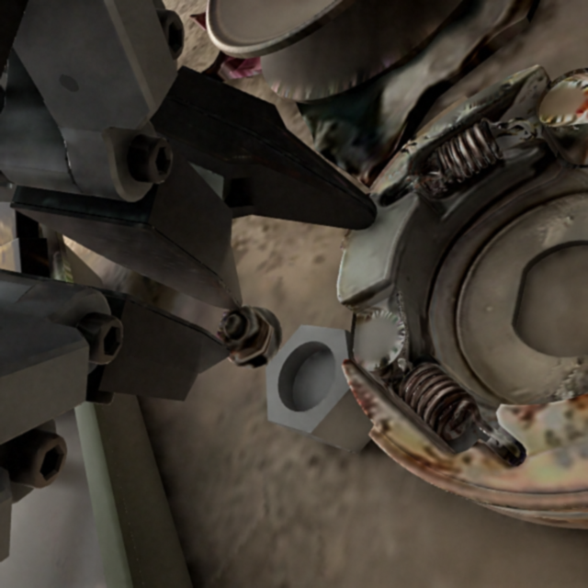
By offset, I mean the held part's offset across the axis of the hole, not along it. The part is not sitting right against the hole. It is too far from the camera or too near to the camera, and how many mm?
Too near to the camera, by 2 mm.
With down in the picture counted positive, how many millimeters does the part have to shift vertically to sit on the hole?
2 mm
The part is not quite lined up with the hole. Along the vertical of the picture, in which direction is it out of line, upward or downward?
Upward
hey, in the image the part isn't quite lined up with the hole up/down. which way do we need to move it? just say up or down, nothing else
down
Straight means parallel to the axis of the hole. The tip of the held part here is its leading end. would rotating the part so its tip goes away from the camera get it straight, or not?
no
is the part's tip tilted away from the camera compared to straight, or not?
yes
